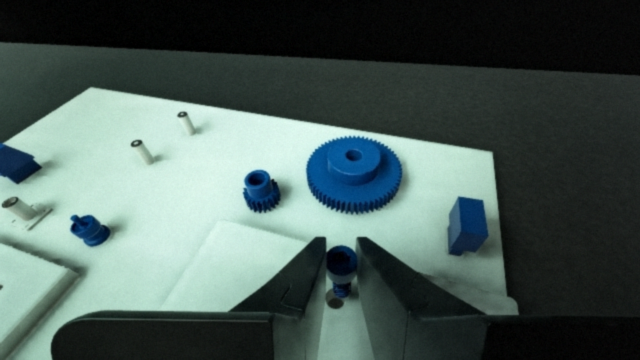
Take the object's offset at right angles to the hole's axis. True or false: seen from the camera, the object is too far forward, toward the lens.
False

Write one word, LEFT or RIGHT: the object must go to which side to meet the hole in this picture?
LEFT

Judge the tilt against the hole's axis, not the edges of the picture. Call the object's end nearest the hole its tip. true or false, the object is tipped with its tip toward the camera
true
